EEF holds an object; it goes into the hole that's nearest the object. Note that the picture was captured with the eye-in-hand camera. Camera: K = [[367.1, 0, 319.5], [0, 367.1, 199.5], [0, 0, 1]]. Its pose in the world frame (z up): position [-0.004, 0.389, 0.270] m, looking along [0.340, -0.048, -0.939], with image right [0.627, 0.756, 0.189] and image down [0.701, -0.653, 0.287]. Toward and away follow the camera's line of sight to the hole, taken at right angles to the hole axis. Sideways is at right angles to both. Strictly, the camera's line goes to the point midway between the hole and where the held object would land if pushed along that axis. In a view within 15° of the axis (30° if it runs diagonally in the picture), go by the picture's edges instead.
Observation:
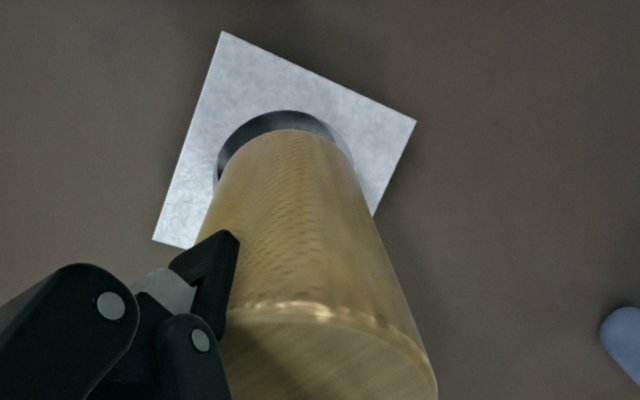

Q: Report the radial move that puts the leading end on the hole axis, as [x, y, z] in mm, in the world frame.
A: [-4.1, 2.2, 0.0]
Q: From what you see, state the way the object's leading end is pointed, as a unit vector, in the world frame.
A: [-0.08, 0.21, -0.97]
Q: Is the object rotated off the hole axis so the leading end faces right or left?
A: right
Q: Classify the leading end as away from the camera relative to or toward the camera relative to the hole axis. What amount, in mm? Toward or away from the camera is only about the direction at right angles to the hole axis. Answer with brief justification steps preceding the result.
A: Leading end at [290, 196], hole at [286, 184]
Gap along the axis ≈ 10.3 mm
Pushed straight in, it lands at [288, 191]
Its miss has a component of 7.4 px away from the camera
Scale that way ≈ 1.6 px/mm
Offset = 7.4 / 1.6 = 4.6 mm
=> away, 4.6 mm
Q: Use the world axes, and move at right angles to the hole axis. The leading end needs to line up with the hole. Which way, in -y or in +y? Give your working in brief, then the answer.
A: Move right ≈ 0.7 mm, along [0.34, 0.94, 0.00]
Move away from the camera ≈ -4.6 mm, along [0.94, -0.34, 0.00]
y: 0.7 × 0.94 + -4.6 × -0.34 = 2.2 mm
=> +y
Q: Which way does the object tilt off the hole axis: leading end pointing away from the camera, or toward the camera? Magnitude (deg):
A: toward, 8°
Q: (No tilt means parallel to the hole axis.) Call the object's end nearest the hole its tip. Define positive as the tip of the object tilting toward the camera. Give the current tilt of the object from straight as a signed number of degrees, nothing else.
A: 8
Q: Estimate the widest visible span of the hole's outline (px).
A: 144 px
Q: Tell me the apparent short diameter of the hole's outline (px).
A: 137 px
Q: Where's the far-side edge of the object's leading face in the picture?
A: [313, 248]
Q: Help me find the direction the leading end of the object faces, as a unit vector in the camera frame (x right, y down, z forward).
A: [-0.07, -0.47, 0.88]
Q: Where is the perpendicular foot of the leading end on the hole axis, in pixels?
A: [288, 188]
